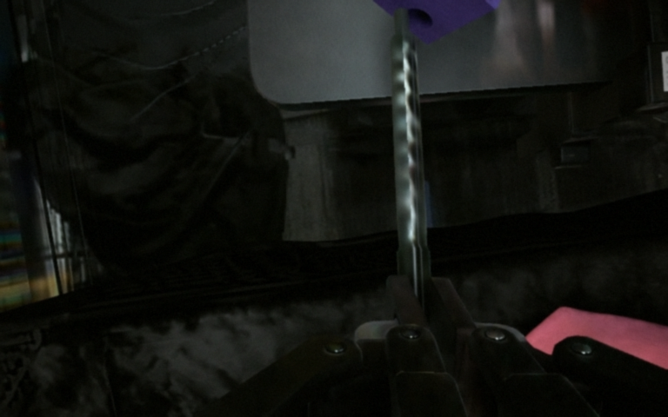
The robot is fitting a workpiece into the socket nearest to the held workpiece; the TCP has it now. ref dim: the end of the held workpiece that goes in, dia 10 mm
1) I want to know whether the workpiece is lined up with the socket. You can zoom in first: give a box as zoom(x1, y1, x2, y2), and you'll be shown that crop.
zoom(320, 0, 450, 130)
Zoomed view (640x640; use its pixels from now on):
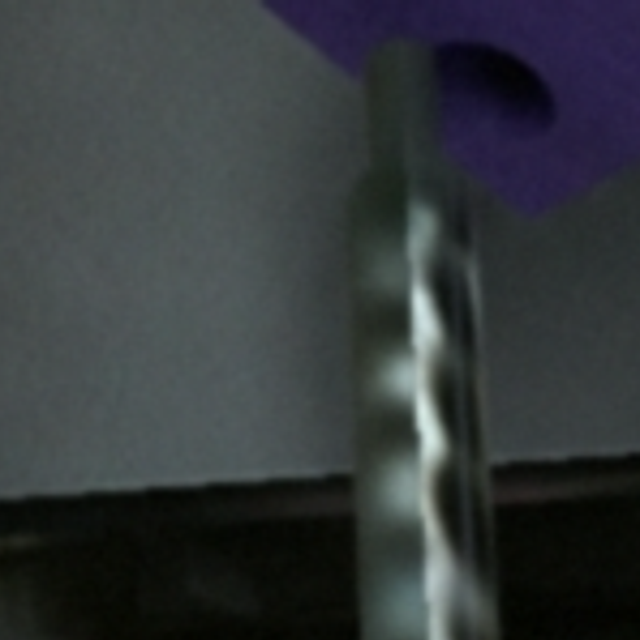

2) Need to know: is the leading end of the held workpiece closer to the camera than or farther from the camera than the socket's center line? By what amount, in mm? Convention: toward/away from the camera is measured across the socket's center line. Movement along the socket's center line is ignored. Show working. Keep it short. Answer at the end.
Leading end at (400, 62), socket at (488, 92)
Gap along the axis ≈ 3.0 mm
Pushed straight in, it lands at (416, 32)
Its miss has a component of 18.6 px closer to the camera
Scale that way ≈ 7.52 px/mm
Offset = 18.6 / 7.52 = 2.5 mm
=> 2.5 mm closer

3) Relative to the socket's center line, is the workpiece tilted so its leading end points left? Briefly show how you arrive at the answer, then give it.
Leading end at (400, 62)
30 mm back along its center line: (417, 397)
If it were straight, that would be at (238, 371)
The difference has a component of 169.8 px right
At about 13.11 px/mm, that's 169.8 / 13.11 = 13.0 mm
Its rear end leans asin(13.0 / 30) = 26° that way, so its leading end points left
=> yes

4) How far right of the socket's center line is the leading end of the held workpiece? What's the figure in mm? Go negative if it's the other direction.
-7.3

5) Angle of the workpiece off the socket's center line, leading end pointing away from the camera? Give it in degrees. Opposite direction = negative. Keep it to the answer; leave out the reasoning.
+8

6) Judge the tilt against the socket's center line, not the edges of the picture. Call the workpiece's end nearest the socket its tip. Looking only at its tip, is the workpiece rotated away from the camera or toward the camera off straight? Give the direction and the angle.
Away from the camera, 8°

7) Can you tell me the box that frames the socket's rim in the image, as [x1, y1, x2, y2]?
[422, 40, 556, 141]

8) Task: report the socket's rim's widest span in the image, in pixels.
145

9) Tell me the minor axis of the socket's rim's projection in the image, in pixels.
86

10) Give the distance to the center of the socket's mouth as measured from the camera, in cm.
22.1 cm

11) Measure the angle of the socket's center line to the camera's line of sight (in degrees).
56

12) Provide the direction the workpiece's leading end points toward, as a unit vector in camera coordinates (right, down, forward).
[0.00, -0.96, 0.29]

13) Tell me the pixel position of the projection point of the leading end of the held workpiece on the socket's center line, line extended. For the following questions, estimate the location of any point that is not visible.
(473, 122)

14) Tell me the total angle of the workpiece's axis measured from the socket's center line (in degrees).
27
